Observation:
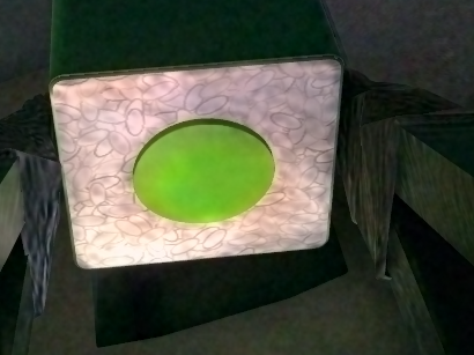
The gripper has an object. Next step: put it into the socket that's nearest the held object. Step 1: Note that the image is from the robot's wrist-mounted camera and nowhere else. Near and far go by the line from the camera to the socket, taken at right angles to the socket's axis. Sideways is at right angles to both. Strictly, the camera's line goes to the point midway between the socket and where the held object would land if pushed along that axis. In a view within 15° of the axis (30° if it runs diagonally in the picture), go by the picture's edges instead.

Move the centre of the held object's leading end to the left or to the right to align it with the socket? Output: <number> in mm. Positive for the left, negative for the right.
1.2
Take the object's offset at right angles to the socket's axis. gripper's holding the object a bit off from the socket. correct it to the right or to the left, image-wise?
to the left
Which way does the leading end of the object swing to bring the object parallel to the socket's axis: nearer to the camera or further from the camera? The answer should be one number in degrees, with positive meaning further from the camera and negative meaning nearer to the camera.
0
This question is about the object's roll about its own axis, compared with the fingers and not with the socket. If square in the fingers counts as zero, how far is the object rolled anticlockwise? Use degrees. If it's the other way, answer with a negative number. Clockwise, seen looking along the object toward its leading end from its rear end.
1
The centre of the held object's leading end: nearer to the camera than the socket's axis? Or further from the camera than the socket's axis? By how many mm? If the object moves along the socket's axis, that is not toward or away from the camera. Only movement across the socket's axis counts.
further, 1.2 mm
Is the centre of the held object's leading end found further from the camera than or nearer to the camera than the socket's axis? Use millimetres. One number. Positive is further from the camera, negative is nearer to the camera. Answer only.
1.2
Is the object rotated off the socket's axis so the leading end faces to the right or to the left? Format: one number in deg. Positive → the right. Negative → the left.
-17
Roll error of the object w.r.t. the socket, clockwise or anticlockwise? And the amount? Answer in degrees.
clockwise, 2°
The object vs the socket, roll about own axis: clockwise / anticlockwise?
clockwise
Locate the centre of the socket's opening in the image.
[208, 247]
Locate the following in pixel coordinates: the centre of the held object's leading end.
[195, 205]
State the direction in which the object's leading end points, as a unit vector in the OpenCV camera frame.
[0.04, 0.79, 0.61]
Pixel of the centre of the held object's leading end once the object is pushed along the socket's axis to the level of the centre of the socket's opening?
[212, 238]
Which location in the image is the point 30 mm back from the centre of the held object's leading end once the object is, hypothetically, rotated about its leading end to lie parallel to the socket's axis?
[130, 81]
